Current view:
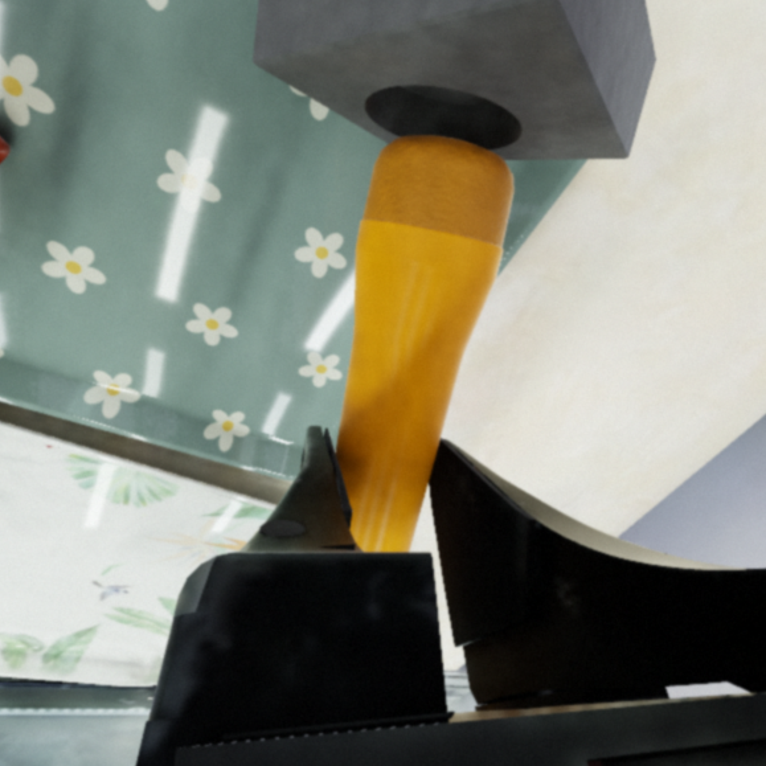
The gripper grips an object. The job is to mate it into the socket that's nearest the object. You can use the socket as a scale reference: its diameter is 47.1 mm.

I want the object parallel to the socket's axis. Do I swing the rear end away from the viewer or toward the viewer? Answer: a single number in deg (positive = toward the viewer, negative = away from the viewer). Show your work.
If it were straight, the object would be seen about 74° from end-on
It's seen about 75° from end-on
Its rear end leans 75 - 74 = 1° away from the viewer, so its leading end points toward the viewer
Final answer: 1
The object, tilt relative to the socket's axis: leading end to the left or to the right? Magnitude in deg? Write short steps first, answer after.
Leading end at (450, 147)
50 mm back along its center line: (415, 309)
If it were straight, that would be at (418, 310)
The difference has a component of 3.0 px to the left
At about 3.03 px/mm, that's 3.0 / 3.03 = 1.0 mm
Its rear end leans asin(1.0 / 50) = 1° that way, so its leading end points to the right
Final answer: 1° right
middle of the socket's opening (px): (442, 123)
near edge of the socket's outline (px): (447, 88)
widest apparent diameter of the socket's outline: 159 px
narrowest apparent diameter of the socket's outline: 60 px
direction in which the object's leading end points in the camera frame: [0.20, -0.95, -0.24]
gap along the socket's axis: 6.0 mm
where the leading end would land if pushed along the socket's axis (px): (454, 125)
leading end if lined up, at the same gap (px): (438, 144)
